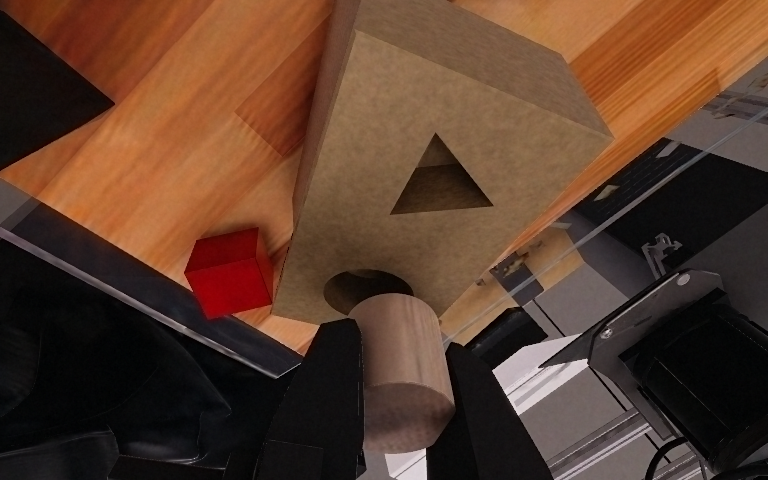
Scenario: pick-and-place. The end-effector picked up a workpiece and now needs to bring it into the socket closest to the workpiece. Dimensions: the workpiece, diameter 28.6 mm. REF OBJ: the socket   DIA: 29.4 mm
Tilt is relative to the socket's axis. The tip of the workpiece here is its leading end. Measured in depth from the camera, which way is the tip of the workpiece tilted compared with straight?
Away from the camera
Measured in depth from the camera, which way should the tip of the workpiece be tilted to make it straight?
Toward the camera
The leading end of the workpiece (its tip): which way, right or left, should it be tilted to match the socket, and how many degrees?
Right, 3.0°
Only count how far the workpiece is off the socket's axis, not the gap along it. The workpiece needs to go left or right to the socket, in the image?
Left
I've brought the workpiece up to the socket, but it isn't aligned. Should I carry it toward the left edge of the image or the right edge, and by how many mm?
The left edge, 8 mm
